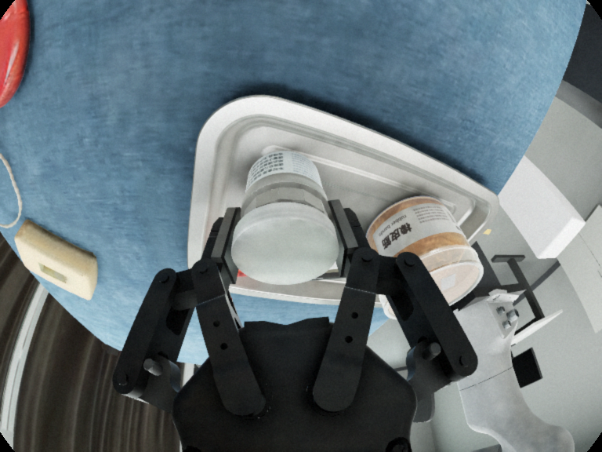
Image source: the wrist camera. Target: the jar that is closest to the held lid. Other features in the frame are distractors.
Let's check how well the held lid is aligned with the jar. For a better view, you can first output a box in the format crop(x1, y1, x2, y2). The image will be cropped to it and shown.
crop(200, 120, 390, 310)
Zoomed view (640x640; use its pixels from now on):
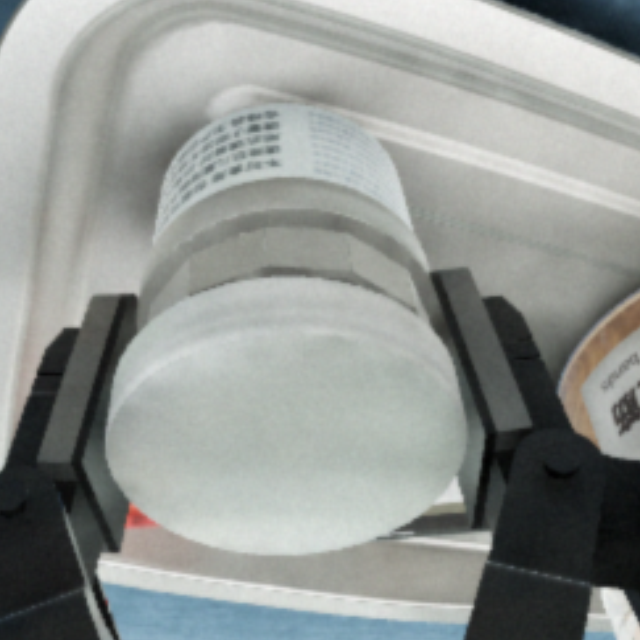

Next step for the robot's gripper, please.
Move the held lid 1.0 mm right. Then slide it straight on.
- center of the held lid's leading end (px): [285, 407]
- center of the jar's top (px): [290, 380]
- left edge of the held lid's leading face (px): [115, 413]
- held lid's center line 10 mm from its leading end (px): [287, 460]
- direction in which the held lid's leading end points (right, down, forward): [-0.07, -0.72, 0.69]
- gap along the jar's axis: 5.4 mm
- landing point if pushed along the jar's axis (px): [283, 380]
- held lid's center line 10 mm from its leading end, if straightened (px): [287, 459]
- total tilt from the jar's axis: 1°
